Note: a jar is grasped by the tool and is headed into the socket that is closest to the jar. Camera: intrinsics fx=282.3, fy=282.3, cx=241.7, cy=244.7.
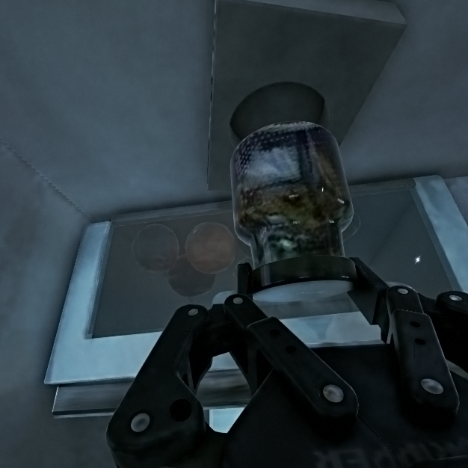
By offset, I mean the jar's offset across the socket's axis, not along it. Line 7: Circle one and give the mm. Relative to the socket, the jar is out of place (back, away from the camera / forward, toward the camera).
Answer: Forward, toward the camera, 4.6 mm
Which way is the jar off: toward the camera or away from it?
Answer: Toward the camera, 4.6 mm.
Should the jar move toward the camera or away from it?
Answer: away
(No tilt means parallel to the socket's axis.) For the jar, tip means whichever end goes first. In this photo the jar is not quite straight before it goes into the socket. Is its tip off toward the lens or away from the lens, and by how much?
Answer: Toward the lens, 7°
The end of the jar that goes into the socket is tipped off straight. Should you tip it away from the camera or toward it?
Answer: away
